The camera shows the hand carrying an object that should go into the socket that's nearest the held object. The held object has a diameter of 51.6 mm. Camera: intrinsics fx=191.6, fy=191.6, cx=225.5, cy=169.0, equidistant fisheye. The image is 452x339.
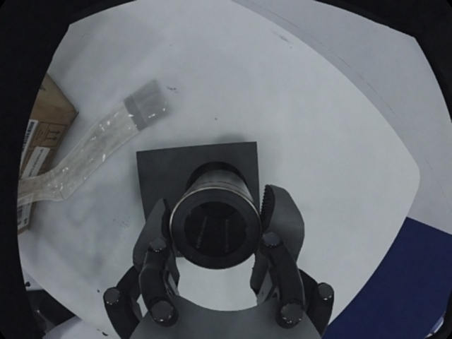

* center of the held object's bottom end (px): [219, 198]
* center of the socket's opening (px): [216, 192]
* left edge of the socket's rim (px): [185, 193]
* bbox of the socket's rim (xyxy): [185, 161, 248, 222]
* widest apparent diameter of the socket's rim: 63 px
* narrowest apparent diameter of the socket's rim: 61 px
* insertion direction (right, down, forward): [-0.07, -0.10, 0.99]
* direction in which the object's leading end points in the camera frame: [0.00, -0.12, 0.99]
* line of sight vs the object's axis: 16°
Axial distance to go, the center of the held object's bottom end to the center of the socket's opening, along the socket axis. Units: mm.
Unclear when looking along the axis: probably 0 to 11 mm. A side view would settle it.
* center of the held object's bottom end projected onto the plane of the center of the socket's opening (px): [219, 197]
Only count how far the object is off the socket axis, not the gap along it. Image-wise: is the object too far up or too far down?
Too far down
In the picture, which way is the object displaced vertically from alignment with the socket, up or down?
Down
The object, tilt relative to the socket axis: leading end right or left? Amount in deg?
4° right
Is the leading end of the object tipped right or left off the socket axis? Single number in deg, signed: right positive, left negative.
+4
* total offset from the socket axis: 4.8 mm
